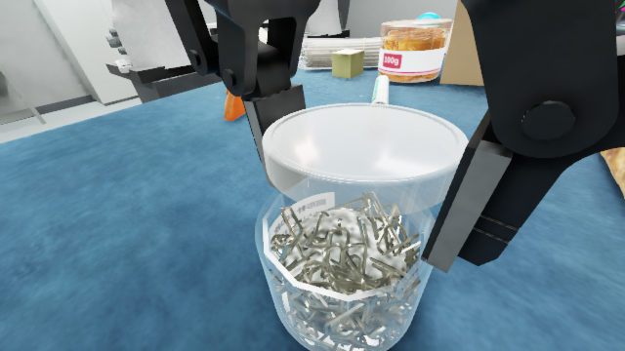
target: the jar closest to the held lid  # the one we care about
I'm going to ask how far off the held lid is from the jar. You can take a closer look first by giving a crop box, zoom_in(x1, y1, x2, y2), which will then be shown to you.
zoom_in(140, 21, 470, 351)
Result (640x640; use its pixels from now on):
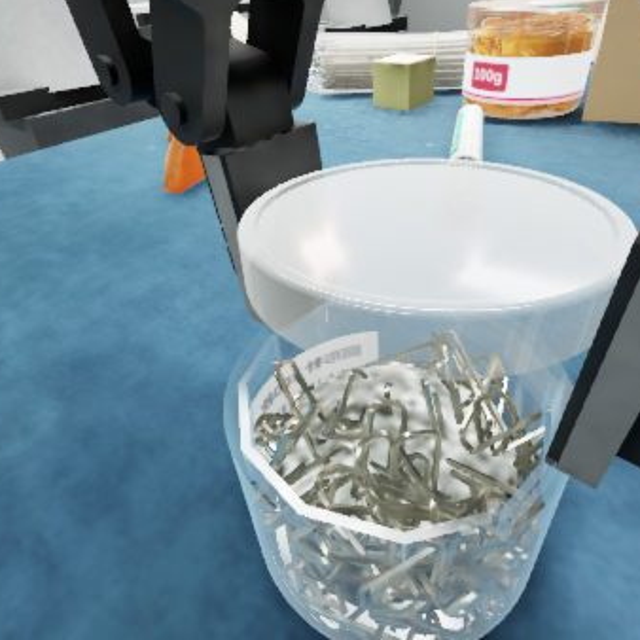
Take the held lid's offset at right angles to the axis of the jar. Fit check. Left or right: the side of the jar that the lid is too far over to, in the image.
Right
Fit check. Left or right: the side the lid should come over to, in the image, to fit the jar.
Left
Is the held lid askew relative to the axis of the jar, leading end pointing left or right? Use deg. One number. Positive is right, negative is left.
-1
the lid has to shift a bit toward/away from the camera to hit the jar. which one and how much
toward, 13.2 mm
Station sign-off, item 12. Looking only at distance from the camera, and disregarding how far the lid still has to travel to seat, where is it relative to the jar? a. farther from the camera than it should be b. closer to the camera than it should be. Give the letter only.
a
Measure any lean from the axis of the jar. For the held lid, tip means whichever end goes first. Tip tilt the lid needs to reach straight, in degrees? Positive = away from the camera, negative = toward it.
+3°
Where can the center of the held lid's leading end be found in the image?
(421, 260)
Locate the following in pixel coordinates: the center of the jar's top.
(393, 382)
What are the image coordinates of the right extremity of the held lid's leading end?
(610, 266)
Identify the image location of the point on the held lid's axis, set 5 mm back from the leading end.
(423, 232)
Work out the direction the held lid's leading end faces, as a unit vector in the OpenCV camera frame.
[0.04, 0.84, 0.53]
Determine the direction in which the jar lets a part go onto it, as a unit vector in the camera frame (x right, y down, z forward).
[0.07, 0.81, 0.58]
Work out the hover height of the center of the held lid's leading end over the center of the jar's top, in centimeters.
1.49 cm
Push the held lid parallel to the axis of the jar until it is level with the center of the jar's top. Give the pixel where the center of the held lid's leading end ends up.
(418, 331)
